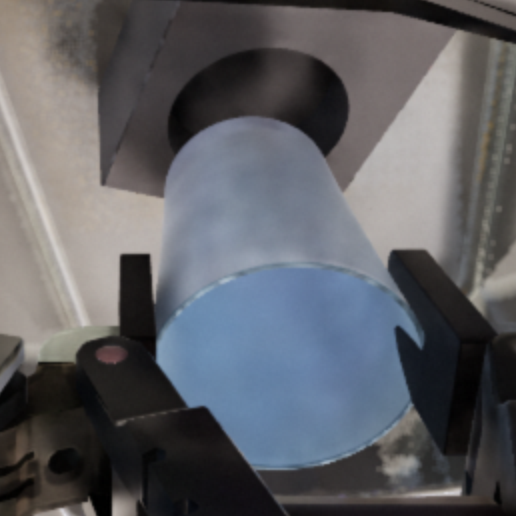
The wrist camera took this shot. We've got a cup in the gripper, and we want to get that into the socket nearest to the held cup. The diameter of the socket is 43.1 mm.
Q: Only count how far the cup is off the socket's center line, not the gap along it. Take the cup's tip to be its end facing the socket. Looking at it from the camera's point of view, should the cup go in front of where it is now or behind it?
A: front
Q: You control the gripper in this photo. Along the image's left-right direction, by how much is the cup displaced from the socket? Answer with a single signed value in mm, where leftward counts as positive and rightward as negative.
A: +5.9 mm
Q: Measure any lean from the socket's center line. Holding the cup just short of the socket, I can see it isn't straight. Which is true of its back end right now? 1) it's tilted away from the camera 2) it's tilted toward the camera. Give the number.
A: 2
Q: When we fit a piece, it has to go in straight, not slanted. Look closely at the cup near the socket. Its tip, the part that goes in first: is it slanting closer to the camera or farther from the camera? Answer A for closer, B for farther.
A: B
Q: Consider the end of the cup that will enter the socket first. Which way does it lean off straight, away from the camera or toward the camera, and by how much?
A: Away from the camera, 14°
